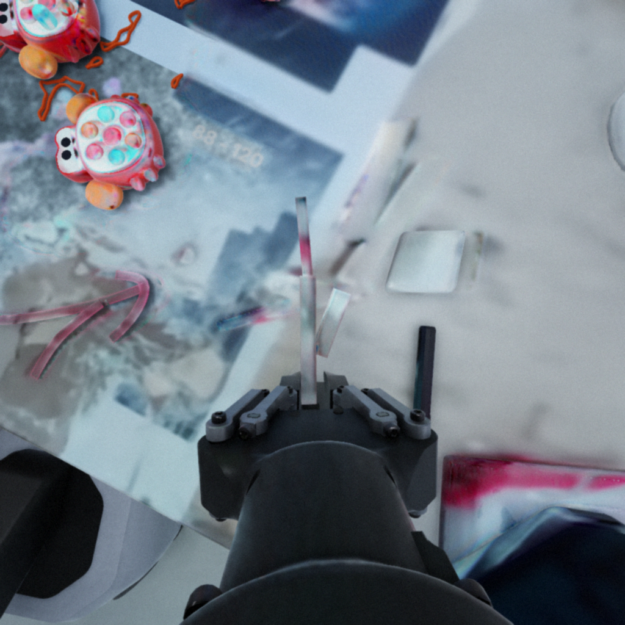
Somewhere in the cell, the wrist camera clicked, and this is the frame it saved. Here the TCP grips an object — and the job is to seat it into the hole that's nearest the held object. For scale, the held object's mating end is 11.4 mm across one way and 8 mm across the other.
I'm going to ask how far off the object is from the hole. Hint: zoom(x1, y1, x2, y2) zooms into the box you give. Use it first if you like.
zoom(260, 340, 360, 440)
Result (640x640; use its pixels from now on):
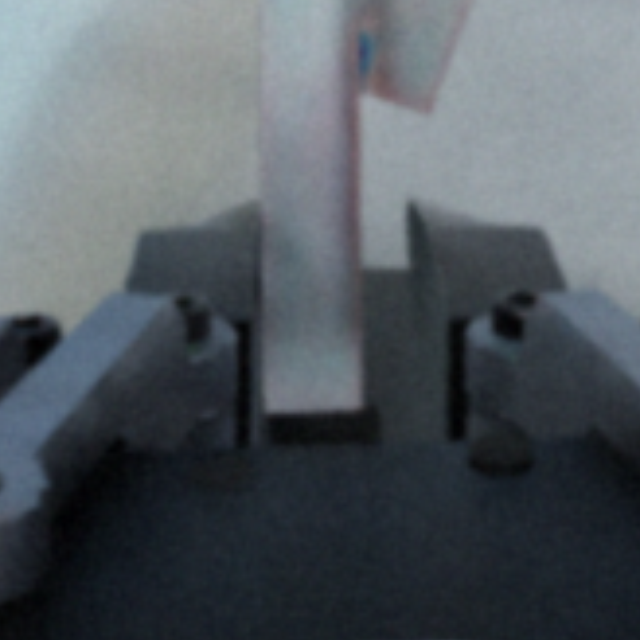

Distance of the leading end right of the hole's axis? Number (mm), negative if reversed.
-1.9

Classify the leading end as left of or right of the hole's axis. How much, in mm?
left, 1.9 mm

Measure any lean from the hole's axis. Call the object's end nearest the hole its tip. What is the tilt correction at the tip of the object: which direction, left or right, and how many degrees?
Left, 4.4°

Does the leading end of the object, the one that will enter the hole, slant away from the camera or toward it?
toward

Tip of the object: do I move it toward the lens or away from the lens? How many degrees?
Away from the lens, 10.4°

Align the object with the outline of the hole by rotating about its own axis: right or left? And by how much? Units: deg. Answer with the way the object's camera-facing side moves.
left, 1.2°

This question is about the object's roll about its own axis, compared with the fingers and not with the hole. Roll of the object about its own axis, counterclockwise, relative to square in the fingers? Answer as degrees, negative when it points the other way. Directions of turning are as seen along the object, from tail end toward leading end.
2.6
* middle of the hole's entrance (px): [325, 432]
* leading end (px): [311, 395]
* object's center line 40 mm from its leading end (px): [301, 62]
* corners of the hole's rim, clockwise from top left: [267, 404], [379, 406], [384, 461], [268, 460]
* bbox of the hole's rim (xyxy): [267, 404, 384, 461]
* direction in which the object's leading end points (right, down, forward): [0.02, 0.98, 0.18]
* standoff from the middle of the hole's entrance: 5.5 mm
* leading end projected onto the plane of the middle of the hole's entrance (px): [308, 434]
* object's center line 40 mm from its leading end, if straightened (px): [327, 89]
